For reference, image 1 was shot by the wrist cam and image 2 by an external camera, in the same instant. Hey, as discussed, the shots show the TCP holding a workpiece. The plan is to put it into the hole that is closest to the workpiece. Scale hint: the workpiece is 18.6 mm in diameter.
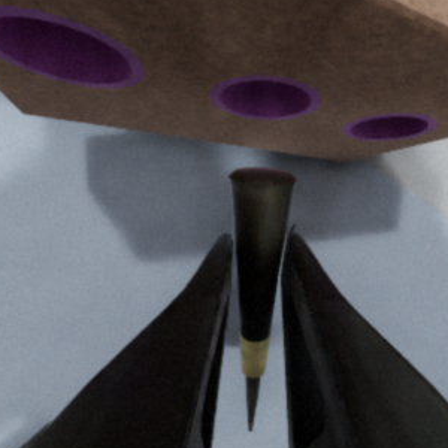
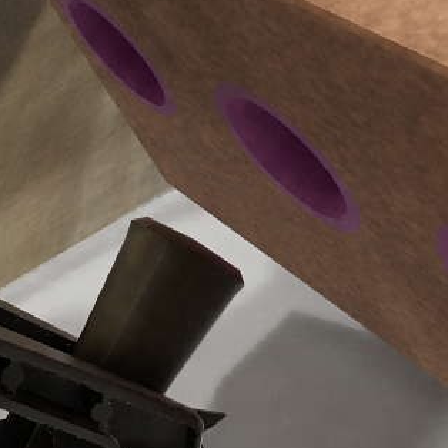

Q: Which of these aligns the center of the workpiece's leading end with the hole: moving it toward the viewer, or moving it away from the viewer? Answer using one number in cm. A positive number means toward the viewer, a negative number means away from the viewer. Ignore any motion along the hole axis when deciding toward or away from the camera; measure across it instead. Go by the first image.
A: -0.06
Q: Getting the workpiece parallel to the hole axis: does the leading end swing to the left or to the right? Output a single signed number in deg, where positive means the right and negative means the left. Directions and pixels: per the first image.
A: -1
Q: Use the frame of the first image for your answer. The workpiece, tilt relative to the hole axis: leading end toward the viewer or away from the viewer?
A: toward
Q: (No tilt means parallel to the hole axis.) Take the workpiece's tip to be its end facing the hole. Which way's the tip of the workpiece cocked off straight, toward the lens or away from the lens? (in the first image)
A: Toward
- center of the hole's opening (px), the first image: (265, 101)
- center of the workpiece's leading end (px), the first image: (263, 169)
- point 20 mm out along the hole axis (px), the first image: (262, 179)
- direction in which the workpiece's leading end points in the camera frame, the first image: [0.06, -0.91, -0.41]
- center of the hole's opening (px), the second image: (284, 158)
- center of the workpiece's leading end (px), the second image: (195, 239)
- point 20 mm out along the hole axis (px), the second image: (185, 253)
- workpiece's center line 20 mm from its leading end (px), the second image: (124, 360)
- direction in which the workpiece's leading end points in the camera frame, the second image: [0.50, -0.86, -0.03]
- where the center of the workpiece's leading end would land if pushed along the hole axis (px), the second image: (282, 155)
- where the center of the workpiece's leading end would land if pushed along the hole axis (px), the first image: (265, 100)
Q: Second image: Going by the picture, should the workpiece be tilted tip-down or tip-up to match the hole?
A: tip-down
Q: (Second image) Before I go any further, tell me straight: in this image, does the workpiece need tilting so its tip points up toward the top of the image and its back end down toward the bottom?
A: No
